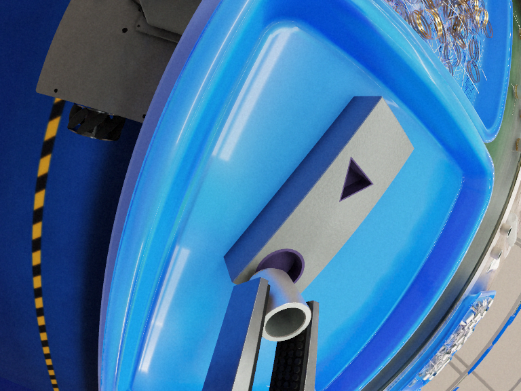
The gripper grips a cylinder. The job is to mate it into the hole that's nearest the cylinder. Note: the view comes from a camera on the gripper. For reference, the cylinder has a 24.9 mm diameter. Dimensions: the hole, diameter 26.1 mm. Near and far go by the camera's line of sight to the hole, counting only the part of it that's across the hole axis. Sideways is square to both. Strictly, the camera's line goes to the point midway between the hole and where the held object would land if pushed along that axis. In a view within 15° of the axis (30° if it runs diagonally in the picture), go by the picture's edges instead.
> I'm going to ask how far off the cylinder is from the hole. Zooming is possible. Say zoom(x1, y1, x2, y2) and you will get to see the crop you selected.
zoom(180, 220, 310, 350)
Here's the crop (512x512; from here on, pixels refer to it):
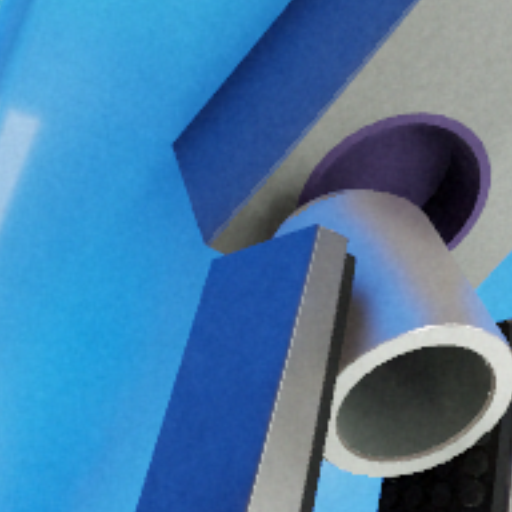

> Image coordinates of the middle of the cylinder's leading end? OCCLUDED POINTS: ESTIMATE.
(341, 251)

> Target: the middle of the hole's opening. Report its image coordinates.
(396, 202)

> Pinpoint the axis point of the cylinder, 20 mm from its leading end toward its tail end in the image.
(387, 345)

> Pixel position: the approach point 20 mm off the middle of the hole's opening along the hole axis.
(453, 291)

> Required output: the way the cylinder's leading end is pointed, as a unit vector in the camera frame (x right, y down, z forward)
[-0.25, -0.29, 0.92]

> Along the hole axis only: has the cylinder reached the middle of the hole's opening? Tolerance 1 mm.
No

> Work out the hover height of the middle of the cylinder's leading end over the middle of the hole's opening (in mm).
4

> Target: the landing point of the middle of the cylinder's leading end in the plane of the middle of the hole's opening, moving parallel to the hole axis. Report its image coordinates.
(333, 235)

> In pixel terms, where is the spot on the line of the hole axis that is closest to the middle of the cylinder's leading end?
(406, 218)

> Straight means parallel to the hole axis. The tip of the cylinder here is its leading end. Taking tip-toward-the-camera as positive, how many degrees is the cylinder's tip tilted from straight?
-3 degrees

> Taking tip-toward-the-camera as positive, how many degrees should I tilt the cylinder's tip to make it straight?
3 degrees

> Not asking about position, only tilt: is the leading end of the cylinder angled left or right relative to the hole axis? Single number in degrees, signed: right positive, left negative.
1

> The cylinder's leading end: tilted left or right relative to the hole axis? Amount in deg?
1° right

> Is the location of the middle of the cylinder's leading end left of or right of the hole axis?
Left

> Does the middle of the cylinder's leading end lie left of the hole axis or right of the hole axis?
Left
